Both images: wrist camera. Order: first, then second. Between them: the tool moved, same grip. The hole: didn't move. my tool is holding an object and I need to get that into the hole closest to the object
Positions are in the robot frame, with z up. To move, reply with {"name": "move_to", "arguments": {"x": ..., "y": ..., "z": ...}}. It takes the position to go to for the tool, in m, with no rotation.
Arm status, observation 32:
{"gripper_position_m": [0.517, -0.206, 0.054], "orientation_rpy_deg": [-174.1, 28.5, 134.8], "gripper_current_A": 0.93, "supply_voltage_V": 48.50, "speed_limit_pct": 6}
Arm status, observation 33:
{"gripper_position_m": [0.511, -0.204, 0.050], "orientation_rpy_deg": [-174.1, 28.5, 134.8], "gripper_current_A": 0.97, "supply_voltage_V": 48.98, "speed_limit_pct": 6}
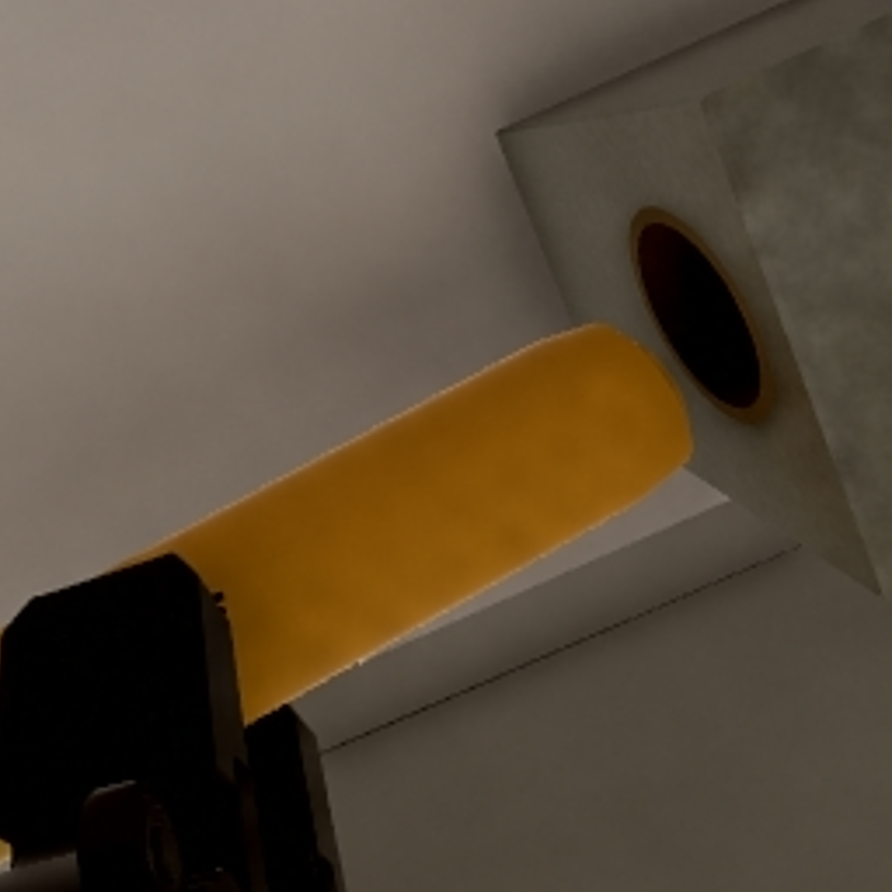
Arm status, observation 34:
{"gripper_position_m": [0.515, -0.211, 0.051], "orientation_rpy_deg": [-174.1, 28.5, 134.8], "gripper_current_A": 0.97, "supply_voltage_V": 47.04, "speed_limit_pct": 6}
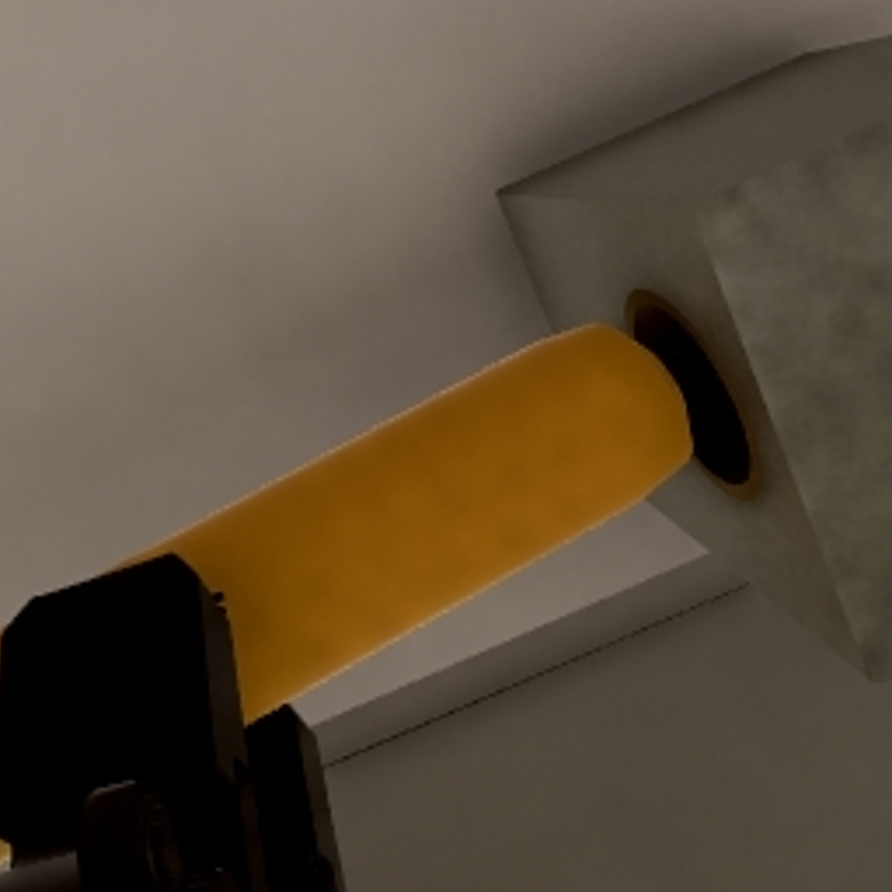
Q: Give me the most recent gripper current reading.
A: 0.97 A
